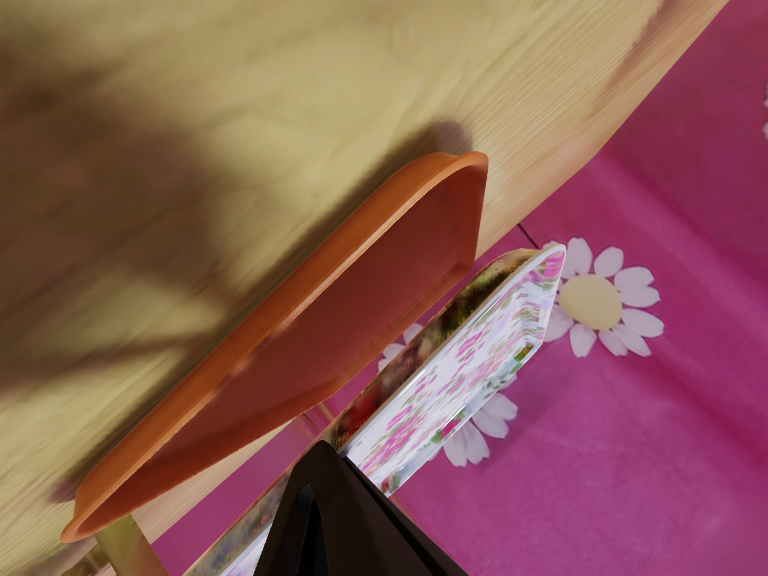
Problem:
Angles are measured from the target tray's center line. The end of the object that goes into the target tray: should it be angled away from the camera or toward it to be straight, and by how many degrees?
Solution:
Toward the camera, 15°
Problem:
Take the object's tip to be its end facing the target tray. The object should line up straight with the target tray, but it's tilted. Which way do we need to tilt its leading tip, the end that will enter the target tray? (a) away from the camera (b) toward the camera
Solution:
b
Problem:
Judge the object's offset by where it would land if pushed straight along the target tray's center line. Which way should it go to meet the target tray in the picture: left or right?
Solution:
Right
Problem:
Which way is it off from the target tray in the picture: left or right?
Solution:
Left
